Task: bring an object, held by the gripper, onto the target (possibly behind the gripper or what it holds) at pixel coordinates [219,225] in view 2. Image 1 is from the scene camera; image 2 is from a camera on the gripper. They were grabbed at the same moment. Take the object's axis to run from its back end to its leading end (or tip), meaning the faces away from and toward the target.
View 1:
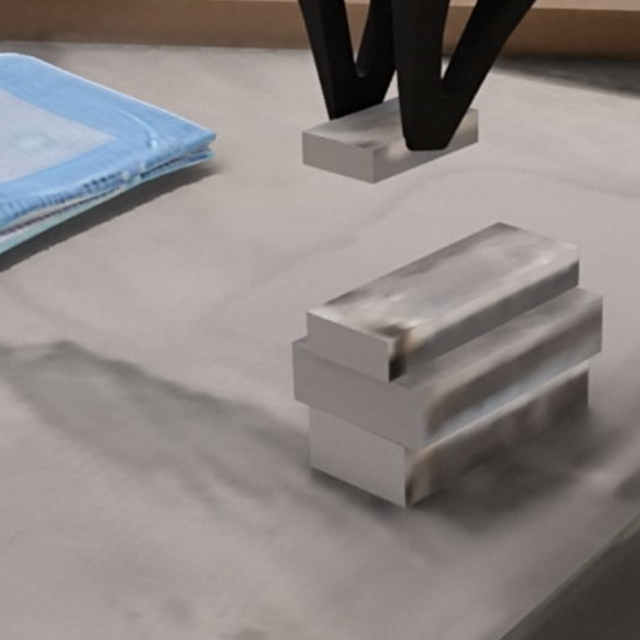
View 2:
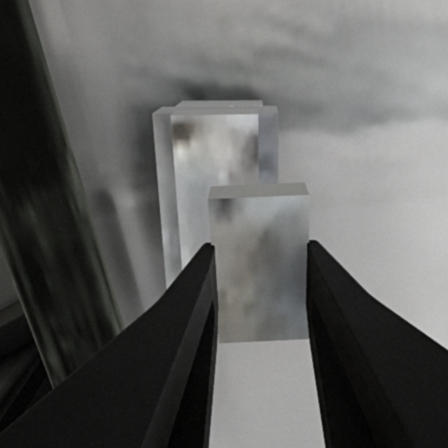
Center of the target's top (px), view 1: (446,278)
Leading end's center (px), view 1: (391,153)
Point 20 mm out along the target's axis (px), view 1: (446,209)
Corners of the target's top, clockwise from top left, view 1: (305,311), (499,221), (580,246), (387,342)
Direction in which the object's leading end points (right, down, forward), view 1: [0.03, 0.92, 0.40]
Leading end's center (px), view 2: (260,256)
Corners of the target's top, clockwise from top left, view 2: (169,114), (258,113), (261,319), (185,320)
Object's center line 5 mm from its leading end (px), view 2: (261,265)
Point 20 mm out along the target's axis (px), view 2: (214,250)
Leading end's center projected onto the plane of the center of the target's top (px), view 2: (259,211)
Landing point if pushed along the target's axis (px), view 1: (394,270)

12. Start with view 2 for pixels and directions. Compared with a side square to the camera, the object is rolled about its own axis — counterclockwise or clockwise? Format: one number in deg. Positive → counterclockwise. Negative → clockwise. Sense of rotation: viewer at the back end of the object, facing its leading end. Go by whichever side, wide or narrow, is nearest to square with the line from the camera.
-1

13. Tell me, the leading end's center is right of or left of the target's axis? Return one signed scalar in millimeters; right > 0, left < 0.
13.8

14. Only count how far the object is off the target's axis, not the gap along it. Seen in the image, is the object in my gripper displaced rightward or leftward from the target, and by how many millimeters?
Rightward, 13.8 mm

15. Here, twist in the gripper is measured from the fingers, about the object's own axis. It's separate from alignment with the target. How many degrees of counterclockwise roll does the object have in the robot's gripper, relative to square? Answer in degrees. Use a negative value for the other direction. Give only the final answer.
1

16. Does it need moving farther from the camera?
Yes.

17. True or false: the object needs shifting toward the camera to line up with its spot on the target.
False

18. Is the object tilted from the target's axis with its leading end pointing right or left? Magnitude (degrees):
Left, 1 deg

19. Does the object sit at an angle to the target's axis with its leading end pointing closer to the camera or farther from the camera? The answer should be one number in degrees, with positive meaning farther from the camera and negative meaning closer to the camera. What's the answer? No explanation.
-2

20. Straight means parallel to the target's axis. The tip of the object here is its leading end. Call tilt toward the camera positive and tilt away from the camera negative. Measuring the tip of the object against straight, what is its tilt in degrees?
+2°

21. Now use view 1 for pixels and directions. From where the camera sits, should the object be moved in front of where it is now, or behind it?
in front
